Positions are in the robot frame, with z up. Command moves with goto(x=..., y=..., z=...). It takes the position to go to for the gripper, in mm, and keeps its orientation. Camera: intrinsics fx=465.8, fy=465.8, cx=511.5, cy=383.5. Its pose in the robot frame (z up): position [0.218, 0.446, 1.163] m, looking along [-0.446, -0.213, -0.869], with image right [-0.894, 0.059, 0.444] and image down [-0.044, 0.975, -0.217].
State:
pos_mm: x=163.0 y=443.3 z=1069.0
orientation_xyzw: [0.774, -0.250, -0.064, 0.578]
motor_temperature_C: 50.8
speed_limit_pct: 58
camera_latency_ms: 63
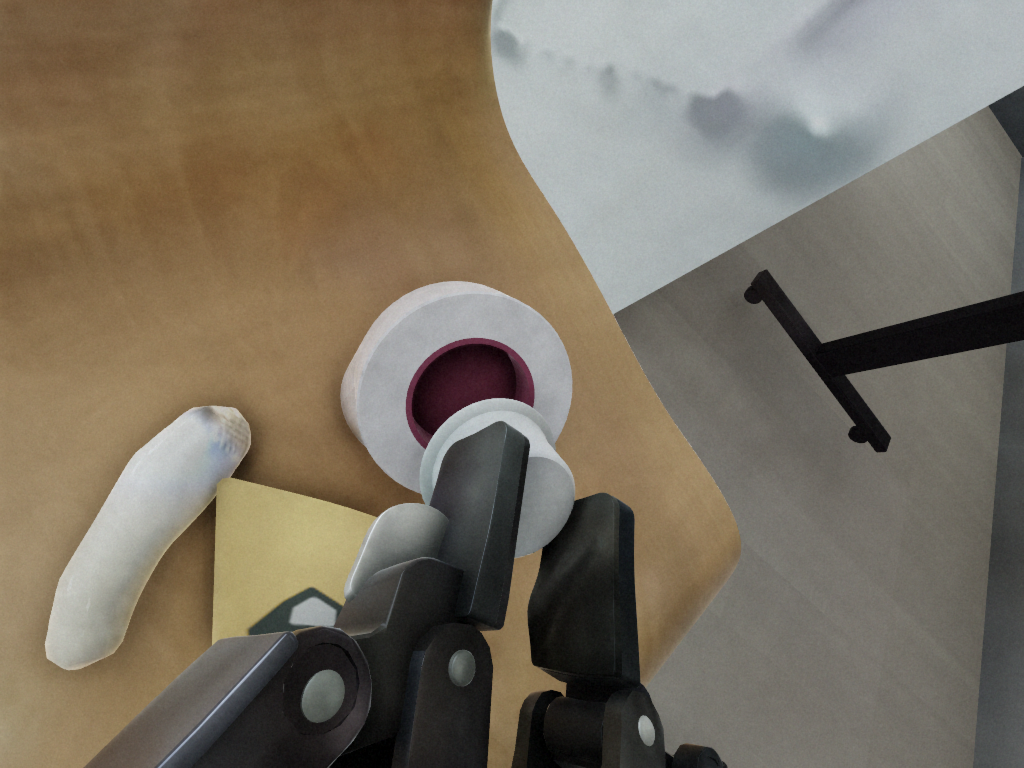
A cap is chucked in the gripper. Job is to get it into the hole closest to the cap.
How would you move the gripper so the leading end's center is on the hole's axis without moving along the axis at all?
goto(x=160.3, y=438.2, z=1072.4)
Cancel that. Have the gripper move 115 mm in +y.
goto(x=163.0, y=558.3, z=1069.0)
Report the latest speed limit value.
58%
